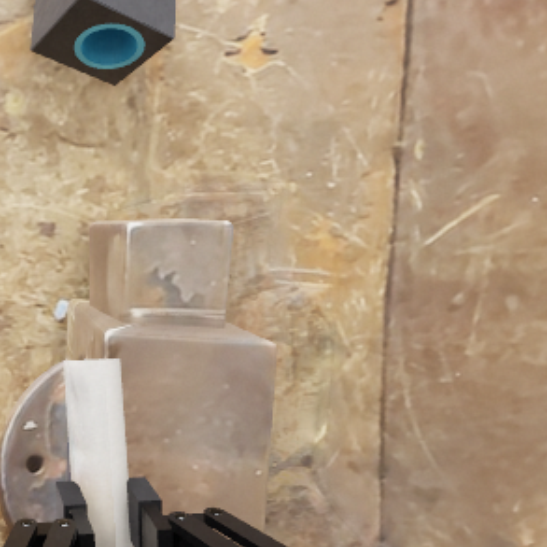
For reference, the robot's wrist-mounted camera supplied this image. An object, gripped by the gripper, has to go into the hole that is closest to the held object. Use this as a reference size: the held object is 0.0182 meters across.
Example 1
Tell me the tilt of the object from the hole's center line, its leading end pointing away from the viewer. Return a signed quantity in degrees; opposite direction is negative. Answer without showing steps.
-12
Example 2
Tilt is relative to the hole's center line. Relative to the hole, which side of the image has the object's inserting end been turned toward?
Left
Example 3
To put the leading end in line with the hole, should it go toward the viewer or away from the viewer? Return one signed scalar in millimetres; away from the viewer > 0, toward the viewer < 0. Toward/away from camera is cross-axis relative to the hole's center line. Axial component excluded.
0.0
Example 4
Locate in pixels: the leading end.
(91, 358)
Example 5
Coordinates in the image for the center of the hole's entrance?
(109, 47)
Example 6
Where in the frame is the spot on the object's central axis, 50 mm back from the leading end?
(101, 513)
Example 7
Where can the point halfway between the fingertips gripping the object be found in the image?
(100, 502)
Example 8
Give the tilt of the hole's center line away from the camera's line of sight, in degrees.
52°
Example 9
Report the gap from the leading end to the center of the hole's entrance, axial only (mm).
118.8 mm
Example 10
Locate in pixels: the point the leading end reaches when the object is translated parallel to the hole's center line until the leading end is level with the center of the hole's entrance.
(109, 47)
